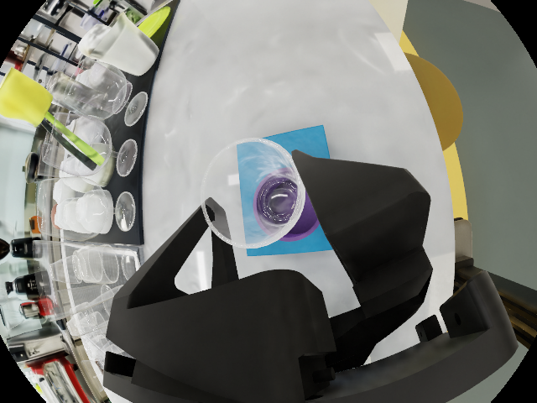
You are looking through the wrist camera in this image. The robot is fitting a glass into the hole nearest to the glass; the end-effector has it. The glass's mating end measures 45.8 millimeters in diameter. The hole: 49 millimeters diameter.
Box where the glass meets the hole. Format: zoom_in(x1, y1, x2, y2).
zoom_in(210, 140, 340, 270)
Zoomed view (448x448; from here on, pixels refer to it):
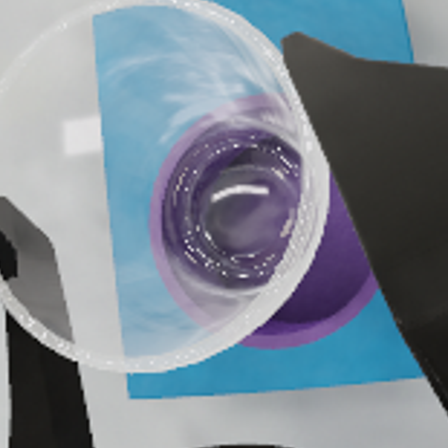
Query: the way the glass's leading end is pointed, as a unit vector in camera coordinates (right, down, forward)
[0.33, 0.08, 0.94]
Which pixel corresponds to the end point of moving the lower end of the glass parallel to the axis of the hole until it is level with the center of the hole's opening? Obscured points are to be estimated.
[246, 211]
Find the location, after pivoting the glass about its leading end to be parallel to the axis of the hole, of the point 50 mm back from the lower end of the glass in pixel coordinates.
[149, 185]
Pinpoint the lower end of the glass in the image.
[242, 210]
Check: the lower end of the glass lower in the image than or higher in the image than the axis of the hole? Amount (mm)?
higher, 2.0 mm
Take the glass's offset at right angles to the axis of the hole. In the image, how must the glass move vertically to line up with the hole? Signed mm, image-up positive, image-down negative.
-2.0 mm
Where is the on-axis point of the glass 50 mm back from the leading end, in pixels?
[147, 180]
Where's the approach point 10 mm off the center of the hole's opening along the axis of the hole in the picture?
[256, 216]
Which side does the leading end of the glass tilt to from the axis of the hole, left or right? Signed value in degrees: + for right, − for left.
0
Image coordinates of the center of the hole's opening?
[268, 219]
